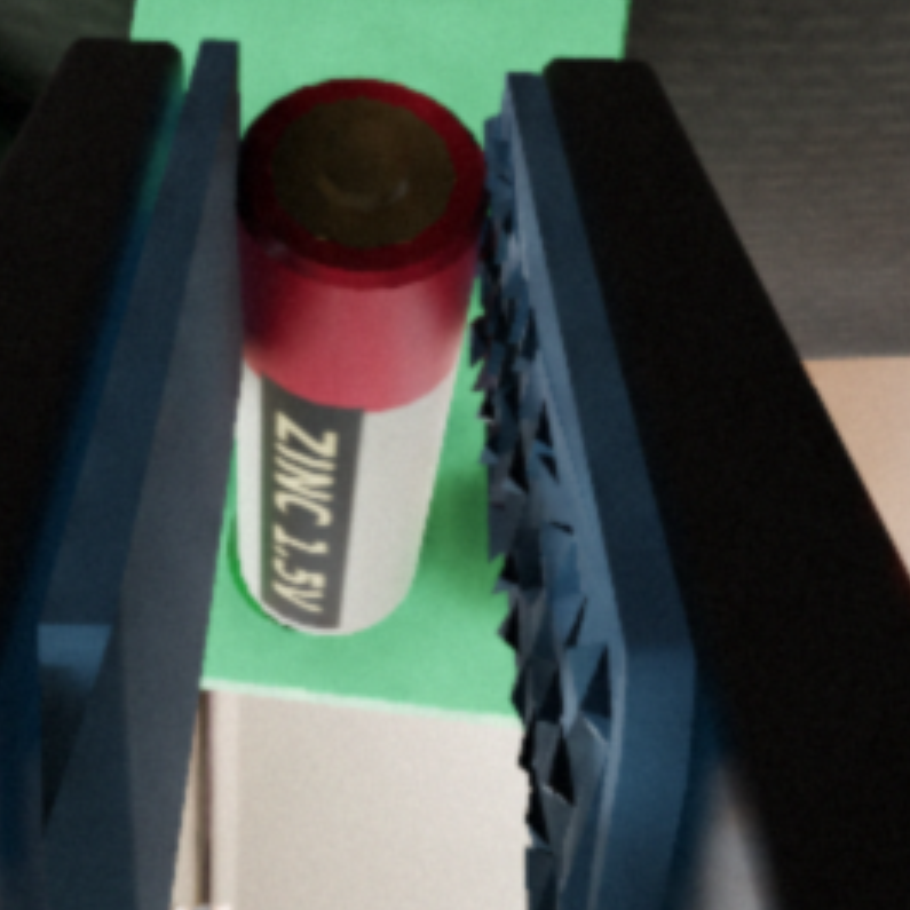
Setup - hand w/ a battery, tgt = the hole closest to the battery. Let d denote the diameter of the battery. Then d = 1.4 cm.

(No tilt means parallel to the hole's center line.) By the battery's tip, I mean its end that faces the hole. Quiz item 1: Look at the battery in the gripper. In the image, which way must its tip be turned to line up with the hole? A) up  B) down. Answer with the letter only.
A
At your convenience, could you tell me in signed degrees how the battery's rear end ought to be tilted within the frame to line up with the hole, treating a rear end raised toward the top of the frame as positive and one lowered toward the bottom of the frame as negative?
-17°
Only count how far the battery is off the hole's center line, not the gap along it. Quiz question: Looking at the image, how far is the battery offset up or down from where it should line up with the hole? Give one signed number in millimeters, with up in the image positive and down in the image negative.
-2 mm
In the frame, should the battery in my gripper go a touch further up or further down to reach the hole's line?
up
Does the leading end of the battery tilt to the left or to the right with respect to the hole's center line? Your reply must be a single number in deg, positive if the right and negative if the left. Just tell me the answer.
-8
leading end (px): [328, 558]
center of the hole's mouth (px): [311, 546]
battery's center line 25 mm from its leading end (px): [342, 401]
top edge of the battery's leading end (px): [327, 480]
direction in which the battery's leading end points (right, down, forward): [-0.09, 0.43, 0.90]
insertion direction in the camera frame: [0.06, 0.14, 0.99]
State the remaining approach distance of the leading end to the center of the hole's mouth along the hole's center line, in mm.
Hard to tell from nearly end-on: about 5 to 21 mm. A side view would settle it.
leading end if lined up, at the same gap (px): [296, 529]
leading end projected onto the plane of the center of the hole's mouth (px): [341, 574]
